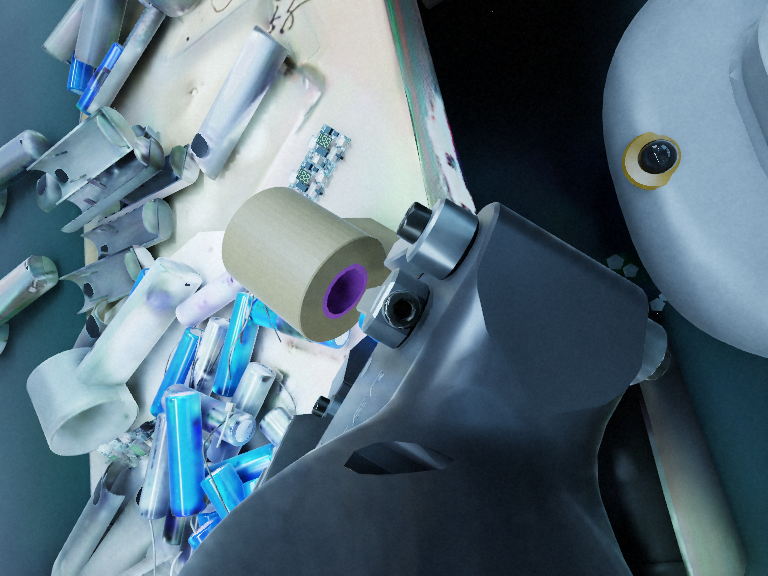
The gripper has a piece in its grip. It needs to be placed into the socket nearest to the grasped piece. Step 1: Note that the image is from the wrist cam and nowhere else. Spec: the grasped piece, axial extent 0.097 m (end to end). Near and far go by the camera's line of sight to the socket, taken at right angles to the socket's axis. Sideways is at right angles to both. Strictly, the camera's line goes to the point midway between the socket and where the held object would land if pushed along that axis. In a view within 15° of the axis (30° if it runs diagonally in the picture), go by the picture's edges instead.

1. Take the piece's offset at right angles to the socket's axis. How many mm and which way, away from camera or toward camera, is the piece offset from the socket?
2.7 mm toward the camera.
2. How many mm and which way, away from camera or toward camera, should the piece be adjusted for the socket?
2.7 mm away from the camera.
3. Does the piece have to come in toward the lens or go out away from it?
out
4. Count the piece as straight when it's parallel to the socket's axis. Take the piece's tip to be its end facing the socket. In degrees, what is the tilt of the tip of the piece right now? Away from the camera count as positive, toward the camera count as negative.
-4°
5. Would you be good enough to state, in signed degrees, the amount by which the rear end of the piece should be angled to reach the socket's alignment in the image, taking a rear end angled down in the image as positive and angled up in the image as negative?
-2°
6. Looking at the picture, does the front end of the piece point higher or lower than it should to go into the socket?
higher
